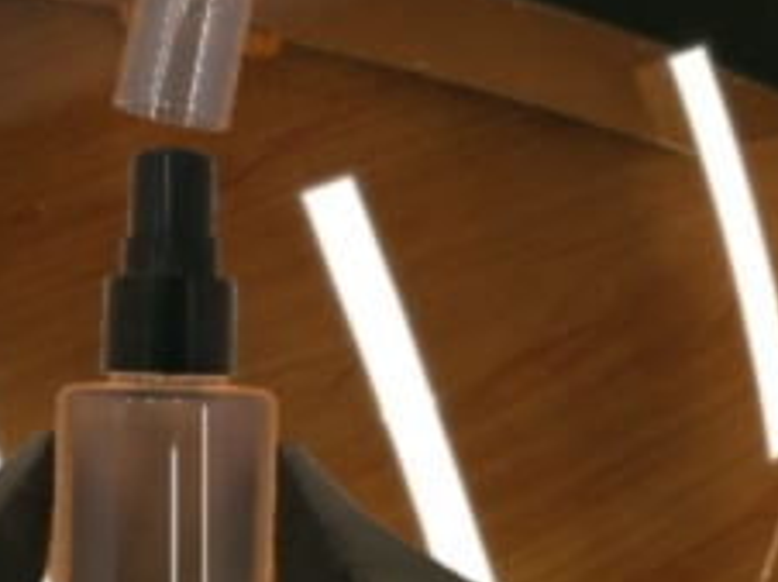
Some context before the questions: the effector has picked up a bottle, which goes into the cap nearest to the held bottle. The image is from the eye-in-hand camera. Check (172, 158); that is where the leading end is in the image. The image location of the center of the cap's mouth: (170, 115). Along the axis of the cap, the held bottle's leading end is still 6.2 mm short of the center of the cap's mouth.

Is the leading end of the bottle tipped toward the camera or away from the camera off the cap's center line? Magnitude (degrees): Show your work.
If it were straight, the bottle would be seen about 85° from end-on
It's seen about 75° from end-on
Its back end leans 85 - 75 = 10° toward the camera, so its leading end points away from the camera
Final answer: away, 10 degrees

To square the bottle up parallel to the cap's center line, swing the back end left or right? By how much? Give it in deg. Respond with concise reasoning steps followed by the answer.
Leading end at (172, 158)
50 mm back along its center line: (165, 449)
If it were straight, that would be at (113, 435)
The difference has a component of 51.9 px right
At about 5.77 px/mm, that's 51.9 / 5.77 = 9.0 mm
Its back end leans asin(9.0 / 50) = 10° that way, so its leading end points left
Final answer: left, 10 degrees

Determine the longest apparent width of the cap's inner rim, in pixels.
106 px

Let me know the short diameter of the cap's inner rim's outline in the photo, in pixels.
15 px

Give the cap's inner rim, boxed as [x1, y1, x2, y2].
[118, 102, 222, 128]

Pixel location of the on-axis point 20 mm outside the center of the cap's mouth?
(145, 232)

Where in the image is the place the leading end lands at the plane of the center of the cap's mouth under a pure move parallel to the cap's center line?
(180, 123)
